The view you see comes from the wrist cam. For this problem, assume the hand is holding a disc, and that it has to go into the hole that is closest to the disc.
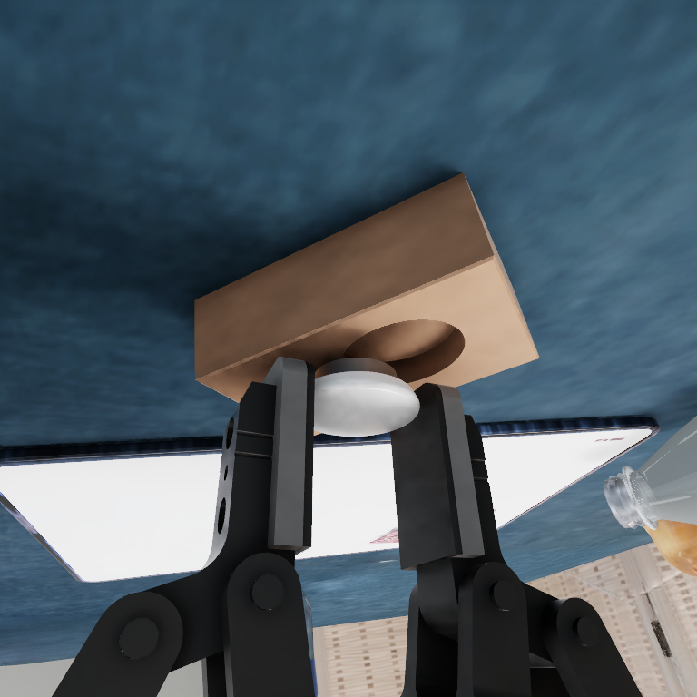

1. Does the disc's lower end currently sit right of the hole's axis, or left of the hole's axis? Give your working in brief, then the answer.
Leading end at (355, 377), hole at (402, 355)
Gap along the axis ≈ 4.1 mm
Pushed straight in, it lands at (352, 362)
Its miss has a component of 50.8 px left
Scale that way ≈ 4.24 px/mm
Offset = 50.8 / 4.24 = 12.0 mm
Answer: left
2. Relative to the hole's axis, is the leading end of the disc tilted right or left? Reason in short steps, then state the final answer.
Leading end at (355, 377)
10 mm back along its center line: (356, 417)
If it were straight, that would be at (362, 416)
The difference has a component of 5.9 px left
At about 4.49 px/mm, that's 5.9 / 4.49 = 1.3 mm
Its rear end leans asin(1.3 / 10) = 7° that way, so its leading end points right
Answer: right
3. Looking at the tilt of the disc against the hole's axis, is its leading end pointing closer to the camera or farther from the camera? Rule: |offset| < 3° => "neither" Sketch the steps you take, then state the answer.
If it were straight, the disc would be seen about 62° from end-on
It's seen about 63° from end-on
Its rear end leans 63 - 62 = 1° farther from the camera, so its leading end points closer to the camera
Answer: neither
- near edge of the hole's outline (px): (399, 322)
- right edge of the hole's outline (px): (465, 343)
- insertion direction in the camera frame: [-0.15, -0.85, 0.51]
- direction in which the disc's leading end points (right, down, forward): [-0.02, -0.87, 0.50]
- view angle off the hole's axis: 61°
